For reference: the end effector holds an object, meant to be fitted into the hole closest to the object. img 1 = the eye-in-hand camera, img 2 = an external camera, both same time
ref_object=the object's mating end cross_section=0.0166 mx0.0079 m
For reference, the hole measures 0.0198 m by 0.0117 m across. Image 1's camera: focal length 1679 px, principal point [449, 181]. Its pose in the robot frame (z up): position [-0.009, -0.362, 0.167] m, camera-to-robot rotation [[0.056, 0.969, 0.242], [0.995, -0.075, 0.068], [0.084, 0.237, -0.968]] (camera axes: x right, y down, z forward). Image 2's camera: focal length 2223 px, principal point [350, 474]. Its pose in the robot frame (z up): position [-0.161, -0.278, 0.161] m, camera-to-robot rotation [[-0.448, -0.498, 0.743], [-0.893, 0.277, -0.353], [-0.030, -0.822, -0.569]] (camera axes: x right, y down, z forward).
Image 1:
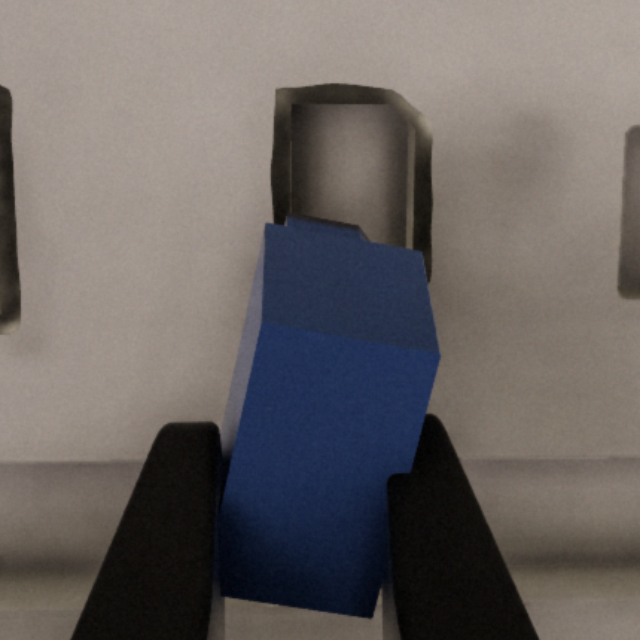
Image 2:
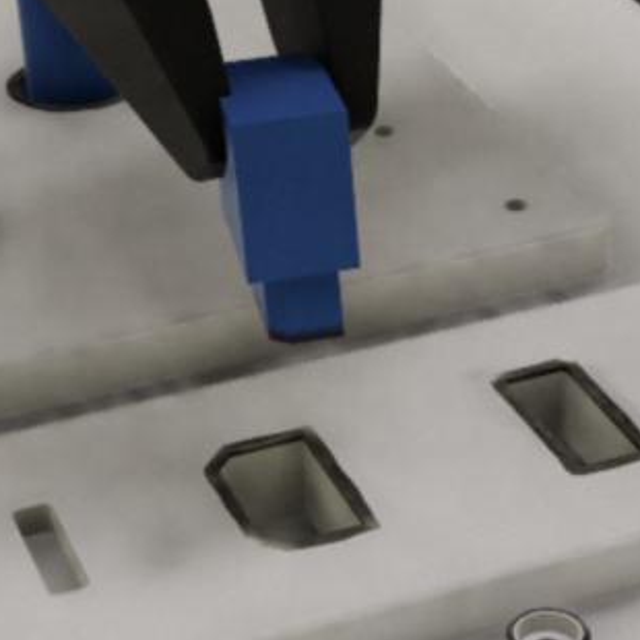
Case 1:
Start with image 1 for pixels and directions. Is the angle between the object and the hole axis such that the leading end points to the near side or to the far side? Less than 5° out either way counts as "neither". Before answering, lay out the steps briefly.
If it were straight, the object would be seen about 18° from end-on
It's seen about 25° from end-on
Its back end leans 25 - 18 = 7° to the far side, so its leading end points to the near side
=> near side

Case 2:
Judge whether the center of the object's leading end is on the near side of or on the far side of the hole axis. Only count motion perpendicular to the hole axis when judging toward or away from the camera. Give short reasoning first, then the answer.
Image 1: leading end at [314, 313], hole at [352, 207]
Image 2: leading end at [296, 311], hole at [285, 489]
Let g be the gap along the axis, d the offset away from image 1's camera, and s the offset to the right in image 1
s ≈ -3.9 mm
In image 1 it looks 8.3 mm out along the axis: 0.25 g + 0.97 d + 0.05 s = 8.3
In image 2 it looks 19.7 mm out along the axis: 0.82 g + 0.53 d - 0.22 s = 19.7
Solving: g = 20.8 mm, d = 3.4 mm
=> far side

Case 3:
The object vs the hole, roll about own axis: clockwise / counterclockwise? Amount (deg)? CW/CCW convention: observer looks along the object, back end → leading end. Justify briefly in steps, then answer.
Across its leading end, its midline runs from [266, 304] to [362, 321]
Matched to the hole, that would run from [266, 313] to [363, 312]
So it's rolled about 11° clockwise
=> 11° clockwise

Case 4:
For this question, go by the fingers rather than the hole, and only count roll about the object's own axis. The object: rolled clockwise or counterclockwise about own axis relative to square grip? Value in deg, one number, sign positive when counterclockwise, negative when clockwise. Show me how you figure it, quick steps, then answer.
Across its leading end, its midline runs from [266, 304] to [362, 321]
Square in the fingers, that would run from [266, 313] to [363, 312]
So it's rolled about 12° clockwise
=> -12

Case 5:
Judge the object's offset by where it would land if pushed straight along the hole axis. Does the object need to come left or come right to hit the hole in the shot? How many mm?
Right, 3.9 mm

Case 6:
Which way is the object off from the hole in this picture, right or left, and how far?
Left, 3.9 mm

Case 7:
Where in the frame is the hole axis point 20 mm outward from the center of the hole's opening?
[359, 268]

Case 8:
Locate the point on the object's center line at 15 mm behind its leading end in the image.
[317, 399]

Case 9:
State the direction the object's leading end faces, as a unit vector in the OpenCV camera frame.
[-0.09, -0.35, 0.93]

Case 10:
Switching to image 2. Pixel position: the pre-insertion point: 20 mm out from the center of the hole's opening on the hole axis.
[277, 340]

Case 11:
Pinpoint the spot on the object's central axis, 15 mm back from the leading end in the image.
[283, 184]

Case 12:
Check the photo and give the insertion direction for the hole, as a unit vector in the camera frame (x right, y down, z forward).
[0.03, 0.82, 0.57]

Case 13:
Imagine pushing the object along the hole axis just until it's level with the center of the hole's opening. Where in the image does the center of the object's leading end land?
[304, 466]

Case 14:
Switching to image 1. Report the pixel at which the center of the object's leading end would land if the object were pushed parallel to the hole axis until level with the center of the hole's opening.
[313, 243]

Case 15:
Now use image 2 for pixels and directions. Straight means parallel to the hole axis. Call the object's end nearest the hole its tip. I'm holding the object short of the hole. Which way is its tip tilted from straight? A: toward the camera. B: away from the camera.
A

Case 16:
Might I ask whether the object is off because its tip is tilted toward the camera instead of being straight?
Yes
